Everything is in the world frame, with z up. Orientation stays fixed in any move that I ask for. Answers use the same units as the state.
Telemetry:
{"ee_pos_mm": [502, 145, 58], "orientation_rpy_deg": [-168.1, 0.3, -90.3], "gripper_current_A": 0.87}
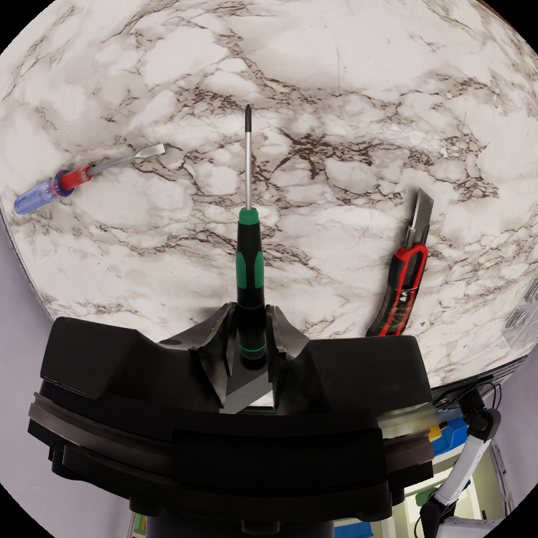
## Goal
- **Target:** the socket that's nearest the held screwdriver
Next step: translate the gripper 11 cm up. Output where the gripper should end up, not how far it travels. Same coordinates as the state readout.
[502, 145, 168]
